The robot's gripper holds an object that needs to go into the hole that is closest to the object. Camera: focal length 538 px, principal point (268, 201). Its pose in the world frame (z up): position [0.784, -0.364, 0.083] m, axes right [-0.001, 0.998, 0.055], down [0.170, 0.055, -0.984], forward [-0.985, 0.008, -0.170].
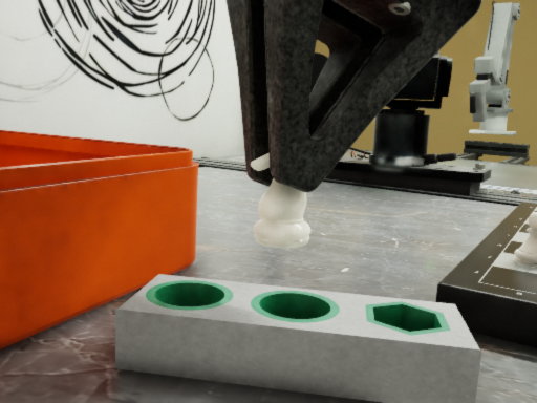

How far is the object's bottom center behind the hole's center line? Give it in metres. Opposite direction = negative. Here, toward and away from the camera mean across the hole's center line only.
-0.0009
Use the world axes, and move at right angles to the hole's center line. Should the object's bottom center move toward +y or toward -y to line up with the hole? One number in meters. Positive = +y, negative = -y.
0.0057
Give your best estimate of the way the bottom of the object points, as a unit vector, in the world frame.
[0.01, 0.03, -1.00]
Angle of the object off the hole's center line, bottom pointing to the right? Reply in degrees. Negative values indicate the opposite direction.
2
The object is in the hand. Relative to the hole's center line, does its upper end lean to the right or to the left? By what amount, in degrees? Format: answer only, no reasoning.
2 degrees left
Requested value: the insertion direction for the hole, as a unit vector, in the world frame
[0.00, 0.00, -1.00]
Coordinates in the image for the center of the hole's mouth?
(294, 305)
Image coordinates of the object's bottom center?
(281, 241)
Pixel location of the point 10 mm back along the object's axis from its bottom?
(282, 211)
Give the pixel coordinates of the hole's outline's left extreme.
(259, 302)
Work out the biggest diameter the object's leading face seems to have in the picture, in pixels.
55
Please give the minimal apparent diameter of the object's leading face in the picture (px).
13
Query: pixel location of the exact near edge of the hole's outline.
(294, 318)
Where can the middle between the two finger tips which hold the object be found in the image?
(280, 177)
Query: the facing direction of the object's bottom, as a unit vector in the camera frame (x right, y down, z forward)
[-0.03, 0.99, 0.16]
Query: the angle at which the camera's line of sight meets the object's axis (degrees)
76
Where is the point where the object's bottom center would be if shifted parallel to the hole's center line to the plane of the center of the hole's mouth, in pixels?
(277, 305)
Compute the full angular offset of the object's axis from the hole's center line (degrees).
2
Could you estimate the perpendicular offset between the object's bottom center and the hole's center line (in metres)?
0.0057
